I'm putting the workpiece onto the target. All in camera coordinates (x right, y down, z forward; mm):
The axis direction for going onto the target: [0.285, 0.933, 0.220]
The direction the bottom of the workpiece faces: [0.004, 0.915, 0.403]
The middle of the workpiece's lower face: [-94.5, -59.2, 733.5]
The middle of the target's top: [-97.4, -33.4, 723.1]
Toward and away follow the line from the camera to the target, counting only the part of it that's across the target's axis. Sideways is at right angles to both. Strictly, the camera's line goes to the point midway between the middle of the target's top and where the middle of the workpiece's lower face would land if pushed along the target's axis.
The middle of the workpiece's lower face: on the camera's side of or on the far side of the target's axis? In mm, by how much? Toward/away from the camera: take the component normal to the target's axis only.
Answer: 14.1 mm to the far side
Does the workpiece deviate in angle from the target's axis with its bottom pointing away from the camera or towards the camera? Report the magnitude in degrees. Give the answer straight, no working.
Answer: 14° away
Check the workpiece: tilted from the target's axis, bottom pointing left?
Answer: Yes
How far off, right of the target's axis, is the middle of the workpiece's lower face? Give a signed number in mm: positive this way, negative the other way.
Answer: 11.9
